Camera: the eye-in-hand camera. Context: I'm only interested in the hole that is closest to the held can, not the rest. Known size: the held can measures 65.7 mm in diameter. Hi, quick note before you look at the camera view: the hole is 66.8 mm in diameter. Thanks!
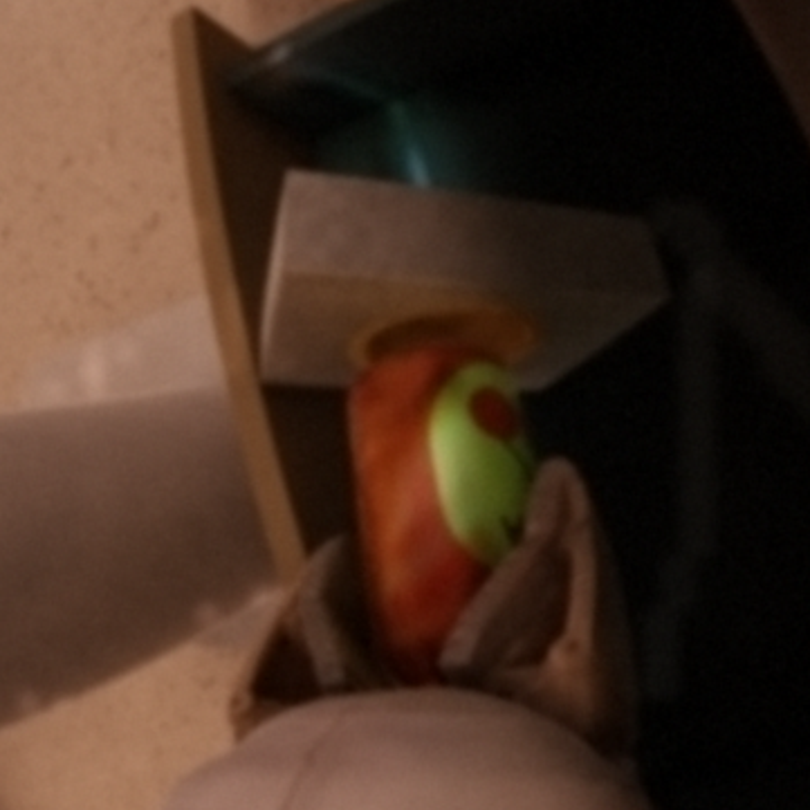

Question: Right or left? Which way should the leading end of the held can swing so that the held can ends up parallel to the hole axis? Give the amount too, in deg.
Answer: 5 degrees right

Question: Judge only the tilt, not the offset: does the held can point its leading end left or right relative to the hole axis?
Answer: Left

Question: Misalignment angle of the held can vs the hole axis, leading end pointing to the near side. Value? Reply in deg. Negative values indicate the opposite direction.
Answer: -13

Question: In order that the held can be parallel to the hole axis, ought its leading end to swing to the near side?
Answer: Yes

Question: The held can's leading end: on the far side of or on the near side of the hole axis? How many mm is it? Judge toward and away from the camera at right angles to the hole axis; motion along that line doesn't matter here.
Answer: Hard to tell from this view: probably between 1 mm to the far side and 12 mm to the far side. I'd look again from closer, or from another side.

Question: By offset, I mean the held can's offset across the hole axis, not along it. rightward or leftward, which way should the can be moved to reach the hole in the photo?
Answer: rightward
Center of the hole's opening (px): (448, 347)
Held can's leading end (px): (427, 375)
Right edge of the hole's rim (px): (530, 338)
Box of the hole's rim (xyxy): [363, 311, 531, 375]
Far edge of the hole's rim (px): (449, 374)
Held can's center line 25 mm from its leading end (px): (437, 429)
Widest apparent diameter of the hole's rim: 168 px
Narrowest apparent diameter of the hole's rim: 61 px
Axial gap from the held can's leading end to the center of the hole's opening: 9 mm
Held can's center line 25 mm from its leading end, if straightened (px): (432, 435)
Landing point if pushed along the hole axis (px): (425, 355)
